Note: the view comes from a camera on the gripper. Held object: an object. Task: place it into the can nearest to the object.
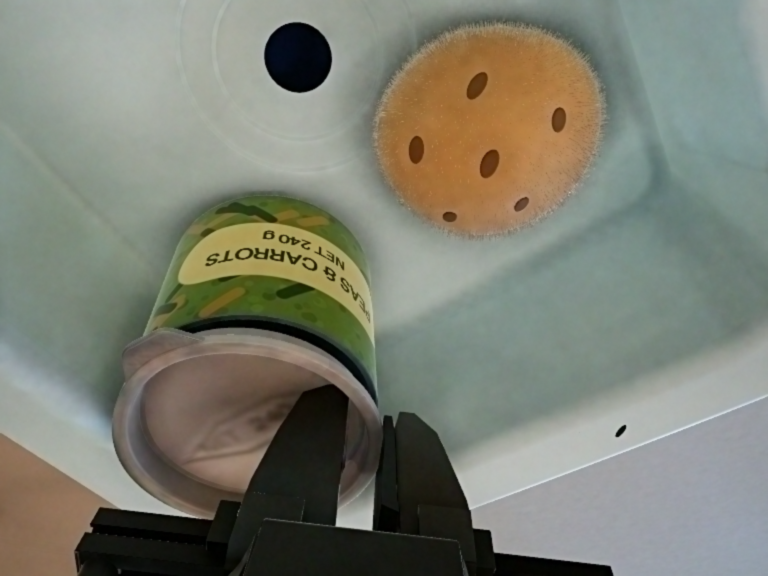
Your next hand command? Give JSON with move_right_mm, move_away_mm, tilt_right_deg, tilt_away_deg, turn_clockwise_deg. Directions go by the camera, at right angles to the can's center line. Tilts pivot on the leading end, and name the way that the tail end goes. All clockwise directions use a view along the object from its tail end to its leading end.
{"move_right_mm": -0.4, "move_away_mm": 0.2, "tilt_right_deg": 1, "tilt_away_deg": 2, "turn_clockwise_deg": 0}
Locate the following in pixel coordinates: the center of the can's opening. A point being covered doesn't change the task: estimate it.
[254, 409]
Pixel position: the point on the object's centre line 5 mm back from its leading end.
[252, 432]
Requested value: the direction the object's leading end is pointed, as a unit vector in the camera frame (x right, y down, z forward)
[-0.04, -0.58, 0.82]
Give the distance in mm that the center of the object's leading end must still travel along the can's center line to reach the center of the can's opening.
2 mm
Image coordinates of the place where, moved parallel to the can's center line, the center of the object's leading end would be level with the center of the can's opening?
[255, 409]
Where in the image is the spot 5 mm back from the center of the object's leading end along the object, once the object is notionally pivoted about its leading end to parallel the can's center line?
[252, 432]
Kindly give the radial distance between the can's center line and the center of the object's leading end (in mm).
0
